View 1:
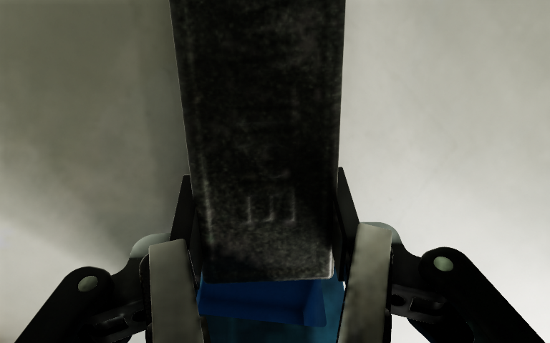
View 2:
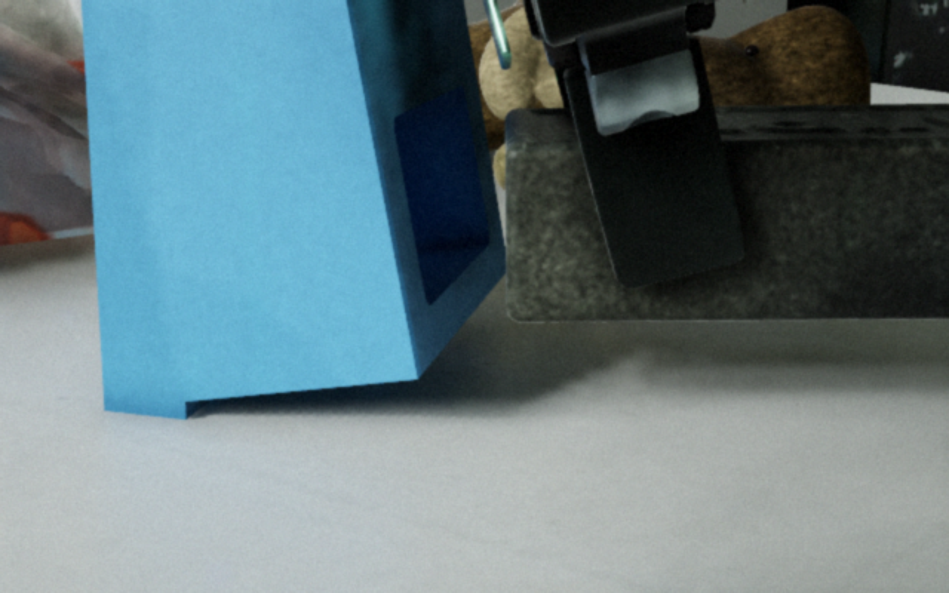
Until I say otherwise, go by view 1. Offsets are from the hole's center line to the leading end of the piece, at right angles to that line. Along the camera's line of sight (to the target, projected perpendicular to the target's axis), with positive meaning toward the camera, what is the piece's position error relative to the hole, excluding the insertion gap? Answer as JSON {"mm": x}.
{"mm": -5.2}

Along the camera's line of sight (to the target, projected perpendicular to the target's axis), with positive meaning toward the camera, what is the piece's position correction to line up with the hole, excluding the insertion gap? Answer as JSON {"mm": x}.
{"mm": 5.2}

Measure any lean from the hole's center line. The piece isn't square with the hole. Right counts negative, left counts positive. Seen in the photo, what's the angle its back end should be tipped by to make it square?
-13°

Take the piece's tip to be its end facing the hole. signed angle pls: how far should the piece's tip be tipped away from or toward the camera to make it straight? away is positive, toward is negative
+7°
